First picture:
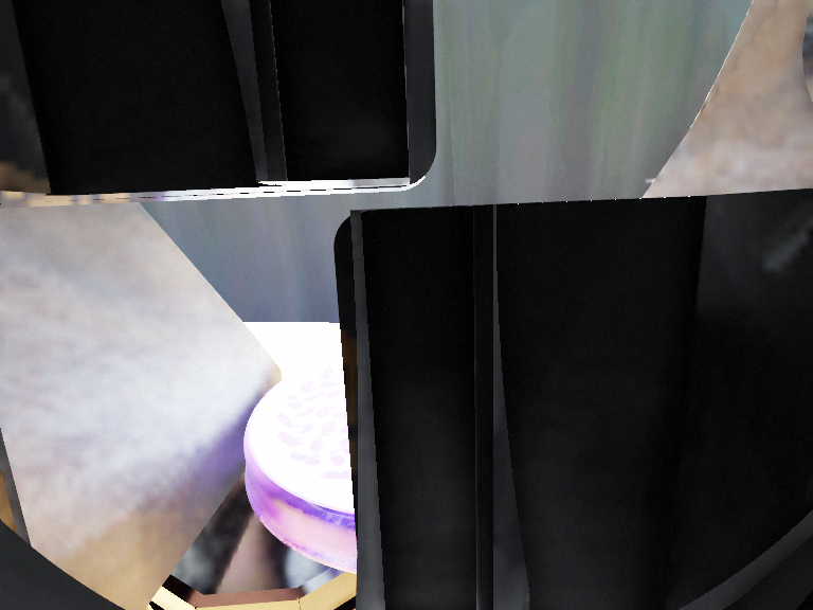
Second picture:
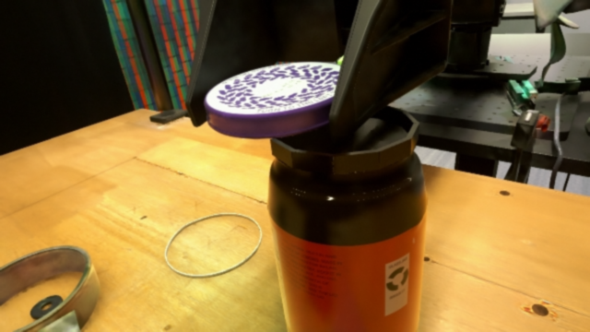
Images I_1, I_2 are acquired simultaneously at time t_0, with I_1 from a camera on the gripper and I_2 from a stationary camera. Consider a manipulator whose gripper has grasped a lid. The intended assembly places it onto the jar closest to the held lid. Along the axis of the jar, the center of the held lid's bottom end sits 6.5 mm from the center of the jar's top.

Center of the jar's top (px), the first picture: (286, 467)
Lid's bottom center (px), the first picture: (411, 438)
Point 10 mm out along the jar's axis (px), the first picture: (280, 429)
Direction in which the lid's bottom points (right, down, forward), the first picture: [0.04, 0.96, 0.29]
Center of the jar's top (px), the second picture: (341, 124)
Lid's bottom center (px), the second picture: (282, 104)
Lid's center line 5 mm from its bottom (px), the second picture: (280, 93)
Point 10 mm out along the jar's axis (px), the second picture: (340, 100)
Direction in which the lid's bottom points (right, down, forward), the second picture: [0.14, 0.85, 0.51]
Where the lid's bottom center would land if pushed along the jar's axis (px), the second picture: (284, 118)
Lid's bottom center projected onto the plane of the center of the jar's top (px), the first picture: (412, 463)

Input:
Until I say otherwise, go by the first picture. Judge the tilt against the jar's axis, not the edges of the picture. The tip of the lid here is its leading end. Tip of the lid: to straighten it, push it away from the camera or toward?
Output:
Away

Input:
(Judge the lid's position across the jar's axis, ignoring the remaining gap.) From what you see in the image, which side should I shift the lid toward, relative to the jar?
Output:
The left

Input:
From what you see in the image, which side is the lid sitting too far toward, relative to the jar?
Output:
The right

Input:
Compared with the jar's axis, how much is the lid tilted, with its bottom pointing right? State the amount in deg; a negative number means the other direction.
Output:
-1
